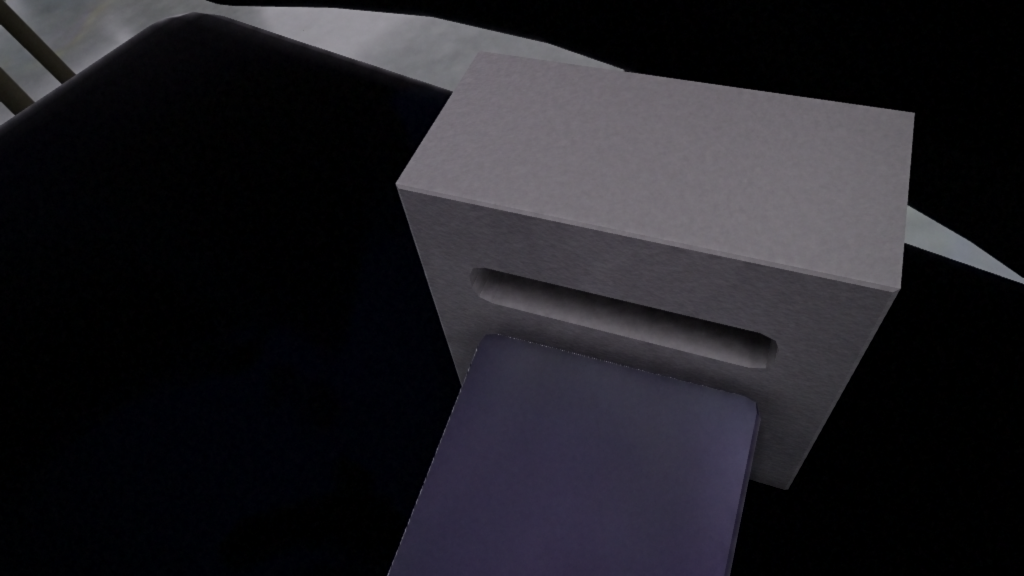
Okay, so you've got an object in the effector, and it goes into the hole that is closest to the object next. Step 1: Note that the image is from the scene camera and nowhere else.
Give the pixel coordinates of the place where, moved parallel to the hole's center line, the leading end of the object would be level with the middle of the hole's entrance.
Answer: (617, 363)
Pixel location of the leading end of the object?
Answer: (616, 366)
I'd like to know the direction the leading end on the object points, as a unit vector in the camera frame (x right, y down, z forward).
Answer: [0.33, -0.85, 0.41]
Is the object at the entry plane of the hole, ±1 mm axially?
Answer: yes
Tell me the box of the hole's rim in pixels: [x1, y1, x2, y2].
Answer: [466, 263, 783, 373]
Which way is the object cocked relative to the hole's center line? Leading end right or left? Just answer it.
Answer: left
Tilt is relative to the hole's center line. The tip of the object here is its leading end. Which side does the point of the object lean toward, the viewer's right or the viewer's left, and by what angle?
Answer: The viewer's left, 2°
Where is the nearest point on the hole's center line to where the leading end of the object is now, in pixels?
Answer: (612, 320)
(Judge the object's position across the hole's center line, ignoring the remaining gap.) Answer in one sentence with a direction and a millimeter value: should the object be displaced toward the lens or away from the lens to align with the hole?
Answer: It should be displaced 17.8 mm toward the lens.
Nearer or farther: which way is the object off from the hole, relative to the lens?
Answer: Farther
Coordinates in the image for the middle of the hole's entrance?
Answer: (614, 316)
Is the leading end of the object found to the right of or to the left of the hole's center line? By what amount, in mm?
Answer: right, 3.8 mm
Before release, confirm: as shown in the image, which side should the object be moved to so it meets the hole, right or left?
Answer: Left
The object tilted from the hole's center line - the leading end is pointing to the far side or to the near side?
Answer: near side
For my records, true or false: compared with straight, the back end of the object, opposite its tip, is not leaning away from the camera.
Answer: False
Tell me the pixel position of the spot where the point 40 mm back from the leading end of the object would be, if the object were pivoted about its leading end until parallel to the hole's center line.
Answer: (559, 539)
